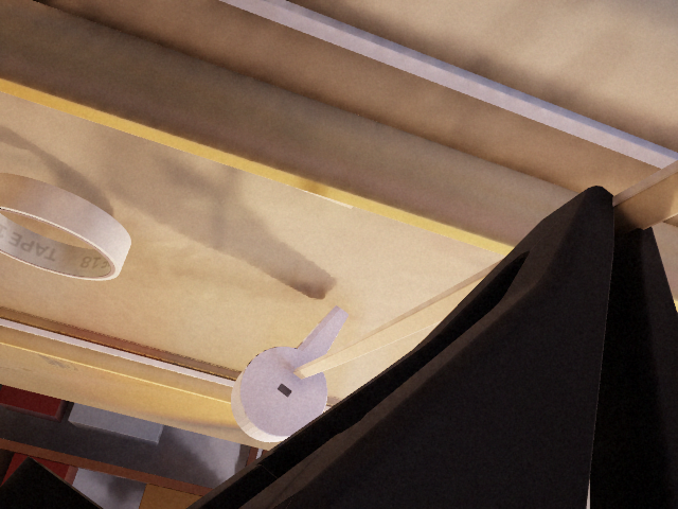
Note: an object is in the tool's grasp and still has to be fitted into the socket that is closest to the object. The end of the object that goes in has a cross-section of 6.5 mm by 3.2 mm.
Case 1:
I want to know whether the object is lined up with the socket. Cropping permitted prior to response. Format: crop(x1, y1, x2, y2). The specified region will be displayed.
crop(240, 320, 350, 430)
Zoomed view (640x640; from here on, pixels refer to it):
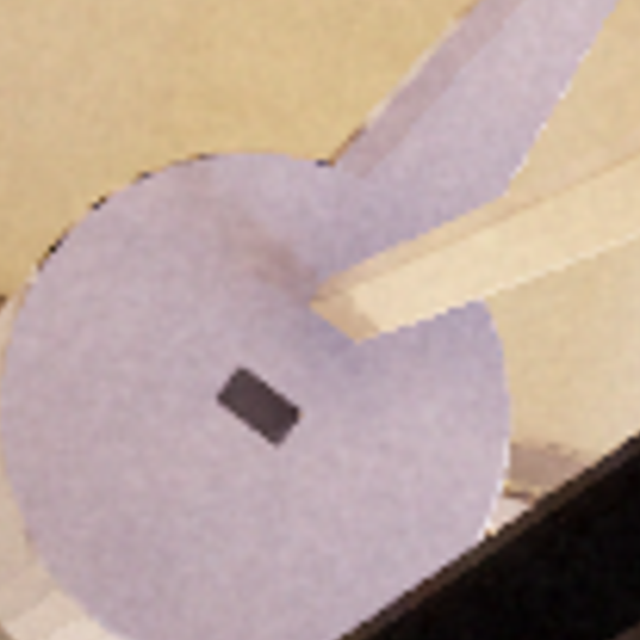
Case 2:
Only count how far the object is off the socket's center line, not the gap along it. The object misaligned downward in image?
No
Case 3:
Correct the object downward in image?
Yes
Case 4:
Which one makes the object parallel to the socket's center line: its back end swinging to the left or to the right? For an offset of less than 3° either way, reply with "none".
none
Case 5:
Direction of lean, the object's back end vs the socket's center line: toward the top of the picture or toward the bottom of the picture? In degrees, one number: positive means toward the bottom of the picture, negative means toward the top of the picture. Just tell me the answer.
5
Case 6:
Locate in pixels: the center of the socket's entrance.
x=259, y=406
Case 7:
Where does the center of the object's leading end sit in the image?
x=342, y=309
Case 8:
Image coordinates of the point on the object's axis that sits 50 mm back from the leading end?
x=471, y=247
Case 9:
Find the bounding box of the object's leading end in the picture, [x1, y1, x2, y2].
[305, 276, 378, 343]
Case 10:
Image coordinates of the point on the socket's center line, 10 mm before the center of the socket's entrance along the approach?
x=282, y=389
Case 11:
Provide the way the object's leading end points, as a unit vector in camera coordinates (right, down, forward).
[-0.26, 0.28, 0.92]
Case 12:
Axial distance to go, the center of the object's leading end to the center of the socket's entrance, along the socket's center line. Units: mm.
Can't tell exactly from nearly end-on: roughly 0 to 29 mm. A side view would settle it.
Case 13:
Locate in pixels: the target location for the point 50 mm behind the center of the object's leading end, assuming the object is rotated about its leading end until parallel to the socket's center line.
x=487, y=197
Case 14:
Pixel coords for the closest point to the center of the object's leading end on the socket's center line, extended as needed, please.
x=266, y=400
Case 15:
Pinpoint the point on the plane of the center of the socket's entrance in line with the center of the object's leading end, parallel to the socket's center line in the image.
x=334, y=315
